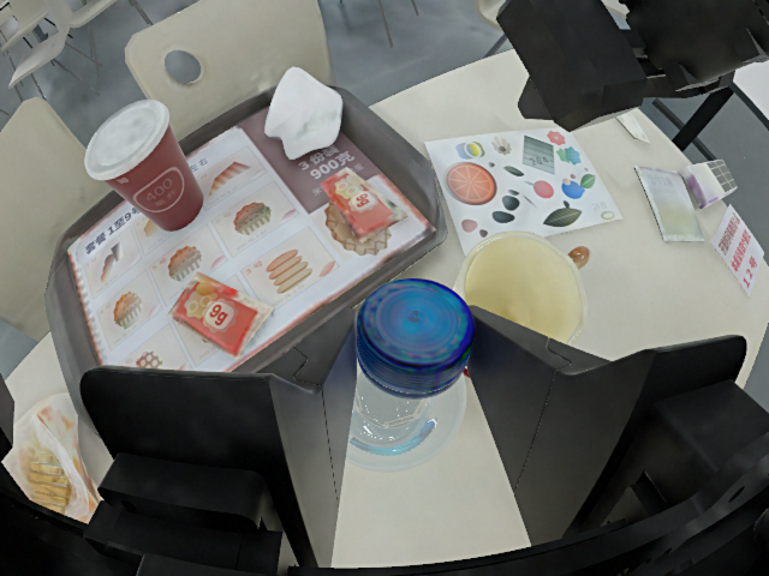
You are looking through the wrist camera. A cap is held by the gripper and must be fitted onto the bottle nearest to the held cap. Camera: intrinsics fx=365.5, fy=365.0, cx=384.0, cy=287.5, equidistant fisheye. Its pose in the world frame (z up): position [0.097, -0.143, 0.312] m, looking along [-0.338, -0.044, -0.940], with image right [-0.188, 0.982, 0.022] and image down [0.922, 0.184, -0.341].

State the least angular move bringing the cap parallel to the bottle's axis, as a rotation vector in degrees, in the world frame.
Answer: [-4, 23, 0]

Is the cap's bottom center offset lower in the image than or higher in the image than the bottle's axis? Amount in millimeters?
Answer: 9 mm higher

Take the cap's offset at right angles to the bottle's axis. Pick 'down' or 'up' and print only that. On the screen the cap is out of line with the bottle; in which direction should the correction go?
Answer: down

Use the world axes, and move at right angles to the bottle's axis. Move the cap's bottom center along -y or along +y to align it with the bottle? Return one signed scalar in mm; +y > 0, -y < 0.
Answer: -4

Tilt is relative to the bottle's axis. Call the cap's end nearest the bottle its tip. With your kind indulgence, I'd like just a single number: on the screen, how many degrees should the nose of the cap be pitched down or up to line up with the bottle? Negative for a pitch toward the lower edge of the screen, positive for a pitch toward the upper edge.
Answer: +23.4°

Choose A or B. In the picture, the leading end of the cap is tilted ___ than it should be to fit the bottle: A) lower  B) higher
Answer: A

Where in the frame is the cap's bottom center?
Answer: [411, 351]

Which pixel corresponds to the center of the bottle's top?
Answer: [391, 384]

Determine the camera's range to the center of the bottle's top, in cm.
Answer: 11.6 cm

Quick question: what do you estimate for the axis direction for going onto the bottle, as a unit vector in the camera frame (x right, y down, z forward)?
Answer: [-0.02, 0.34, 0.94]

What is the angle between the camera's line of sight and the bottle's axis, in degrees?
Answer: 5.4

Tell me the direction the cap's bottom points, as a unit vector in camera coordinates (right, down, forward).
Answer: [-0.03, 0.69, 0.73]

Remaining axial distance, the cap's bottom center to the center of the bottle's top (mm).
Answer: Unclear when looking along the axis: about 0 to 12 mm. A side view would help.

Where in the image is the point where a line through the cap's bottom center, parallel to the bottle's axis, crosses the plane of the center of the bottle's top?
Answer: [409, 356]

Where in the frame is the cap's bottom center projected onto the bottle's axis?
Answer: [393, 381]

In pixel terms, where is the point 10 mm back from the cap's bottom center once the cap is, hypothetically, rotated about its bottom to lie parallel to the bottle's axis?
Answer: [415, 344]
